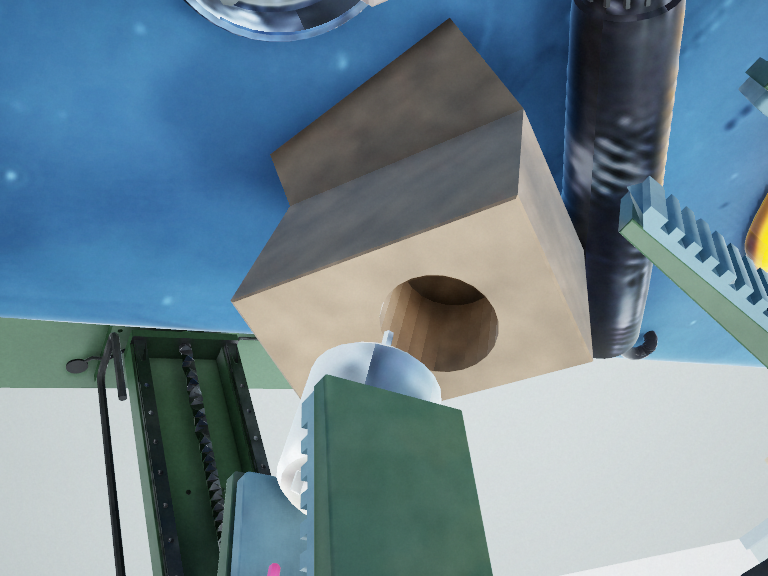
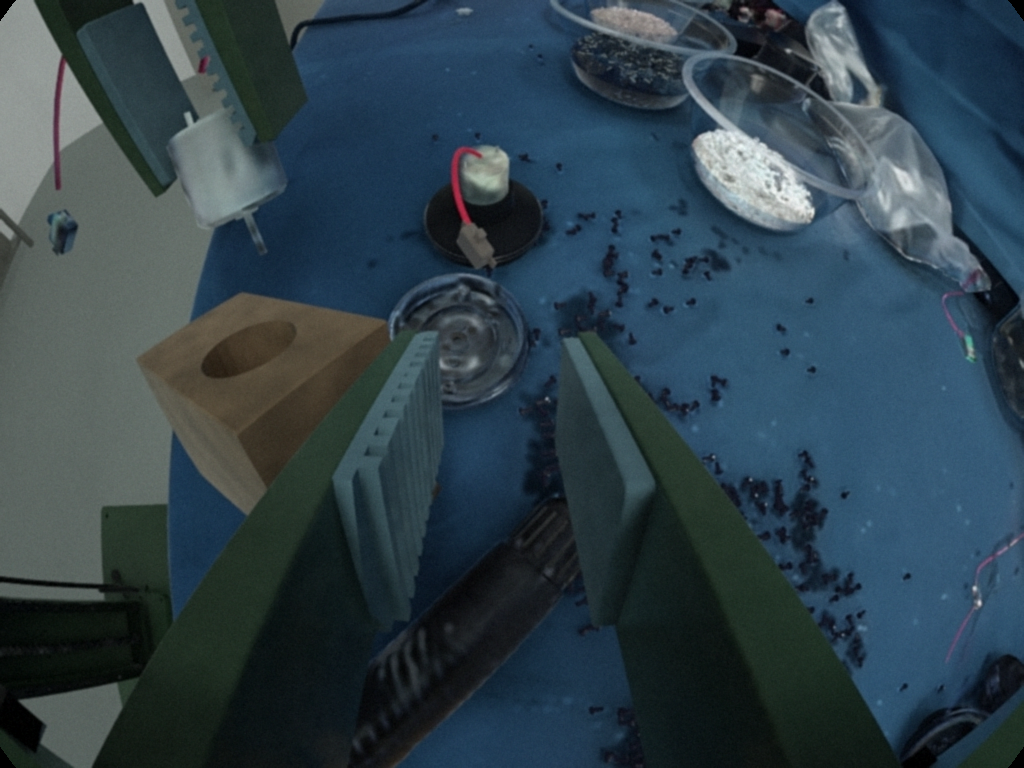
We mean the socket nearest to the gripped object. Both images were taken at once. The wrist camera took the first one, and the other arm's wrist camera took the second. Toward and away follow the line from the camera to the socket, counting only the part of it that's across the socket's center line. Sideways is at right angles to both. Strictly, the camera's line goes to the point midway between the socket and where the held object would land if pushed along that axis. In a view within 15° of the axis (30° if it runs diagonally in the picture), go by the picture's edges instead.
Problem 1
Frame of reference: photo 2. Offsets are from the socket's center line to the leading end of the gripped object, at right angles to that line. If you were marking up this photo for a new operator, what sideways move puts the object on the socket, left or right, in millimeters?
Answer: Left, 11.2 mm

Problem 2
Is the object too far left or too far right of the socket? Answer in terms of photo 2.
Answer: right

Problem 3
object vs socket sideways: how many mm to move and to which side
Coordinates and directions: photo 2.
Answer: 11.2 mm, left

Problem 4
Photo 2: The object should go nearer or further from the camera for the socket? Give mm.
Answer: Nearer, 7.4 mm.

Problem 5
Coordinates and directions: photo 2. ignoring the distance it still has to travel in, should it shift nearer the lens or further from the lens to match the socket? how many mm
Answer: nearer the lens, 7.4 mm

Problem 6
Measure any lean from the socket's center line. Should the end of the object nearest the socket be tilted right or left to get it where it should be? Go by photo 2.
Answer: left

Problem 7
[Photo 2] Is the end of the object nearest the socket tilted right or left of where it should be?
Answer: right

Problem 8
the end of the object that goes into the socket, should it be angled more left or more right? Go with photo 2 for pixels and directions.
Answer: left
